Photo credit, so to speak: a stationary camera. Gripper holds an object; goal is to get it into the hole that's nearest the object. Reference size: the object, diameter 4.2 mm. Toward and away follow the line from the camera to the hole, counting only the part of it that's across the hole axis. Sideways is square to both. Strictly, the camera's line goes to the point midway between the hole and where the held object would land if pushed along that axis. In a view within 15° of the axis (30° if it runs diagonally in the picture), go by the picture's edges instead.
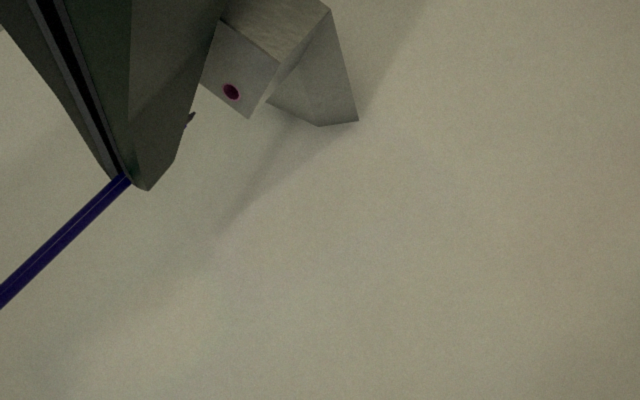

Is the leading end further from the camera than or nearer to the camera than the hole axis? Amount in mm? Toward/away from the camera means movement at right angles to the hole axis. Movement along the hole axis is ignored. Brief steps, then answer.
Leading end at (194, 112), hole at (231, 92)
Gap along the axis ≈ 9.5 mm
Pushed straight in, it lands at (213, 93)
Its miss has a component of 13.0 px further from the camera
Scale that way ≈ 2.28 px/mm
Offset = 13.0 / 2.28 = 5.7 mm
Answer: further, 5.7 mm
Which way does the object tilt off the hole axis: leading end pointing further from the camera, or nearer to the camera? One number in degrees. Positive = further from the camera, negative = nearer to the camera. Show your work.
If it were straight, the object would be seen about 53° from end-on
It's seen about 54° from end-on
Its tail end leans 54 - 53 = 1° further from the camera, so its leading end points nearer to the camera
Answer: -1
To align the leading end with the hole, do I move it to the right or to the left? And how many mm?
right, 3.2 mm
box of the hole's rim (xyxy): [223, 84, 238, 99]
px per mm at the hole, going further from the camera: 2.3
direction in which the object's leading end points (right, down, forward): [0.49, -0.63, 0.60]
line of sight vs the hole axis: 50°
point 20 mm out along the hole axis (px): (190, 134)
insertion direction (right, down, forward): [0.46, -0.64, 0.62]
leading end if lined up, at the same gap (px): (212, 111)
